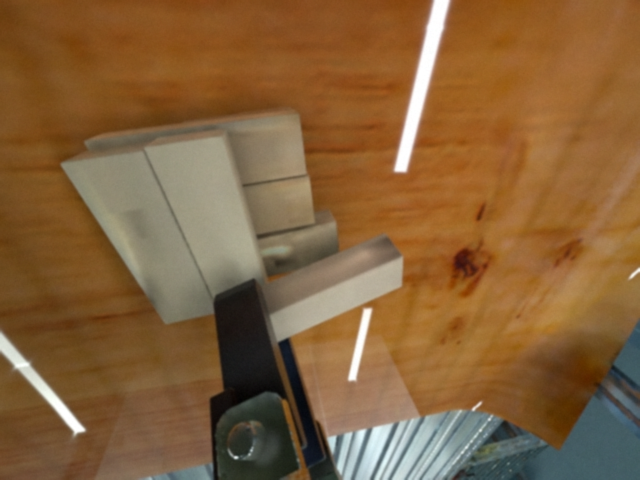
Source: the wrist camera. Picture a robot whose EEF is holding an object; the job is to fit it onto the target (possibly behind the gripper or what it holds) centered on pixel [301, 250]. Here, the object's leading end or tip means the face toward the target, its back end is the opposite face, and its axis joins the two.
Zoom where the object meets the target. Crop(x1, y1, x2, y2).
crop(160, 120, 440, 400)
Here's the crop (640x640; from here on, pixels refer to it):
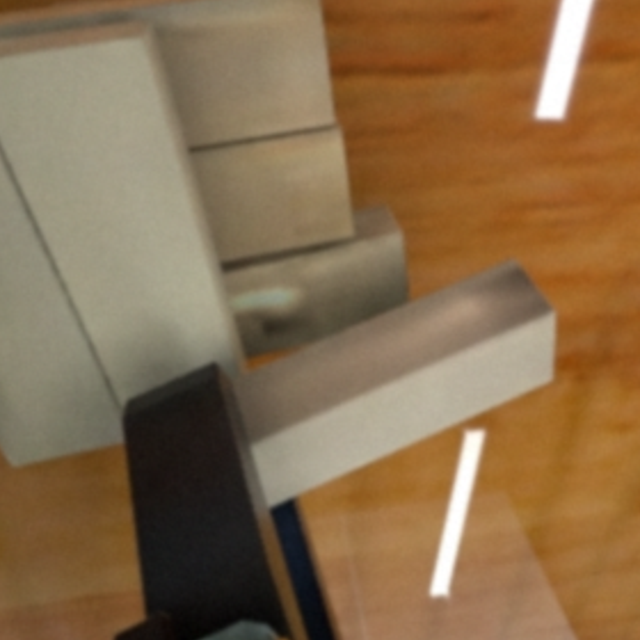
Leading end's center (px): (345, 368)
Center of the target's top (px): (323, 298)
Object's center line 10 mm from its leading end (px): (362, 410)
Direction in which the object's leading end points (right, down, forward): [-0.34, -0.67, 0.66]
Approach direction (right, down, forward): [-0.21, -0.53, 0.82]
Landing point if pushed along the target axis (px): (330, 312)
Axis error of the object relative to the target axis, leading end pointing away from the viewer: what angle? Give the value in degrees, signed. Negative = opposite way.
-13
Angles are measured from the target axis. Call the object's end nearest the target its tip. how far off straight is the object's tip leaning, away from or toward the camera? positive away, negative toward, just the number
-13°
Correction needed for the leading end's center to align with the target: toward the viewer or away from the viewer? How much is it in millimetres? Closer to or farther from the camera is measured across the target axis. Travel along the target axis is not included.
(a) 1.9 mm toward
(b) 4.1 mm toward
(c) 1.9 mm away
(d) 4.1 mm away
b
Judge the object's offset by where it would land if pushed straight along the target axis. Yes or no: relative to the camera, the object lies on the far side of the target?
Yes
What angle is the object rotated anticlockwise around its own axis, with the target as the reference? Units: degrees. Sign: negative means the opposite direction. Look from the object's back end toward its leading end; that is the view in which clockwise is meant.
+9
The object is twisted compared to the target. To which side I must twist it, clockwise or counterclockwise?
Clockwise
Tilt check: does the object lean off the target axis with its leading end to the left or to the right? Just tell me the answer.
Left
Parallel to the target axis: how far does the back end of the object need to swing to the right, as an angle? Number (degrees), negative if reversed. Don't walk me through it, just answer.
-6
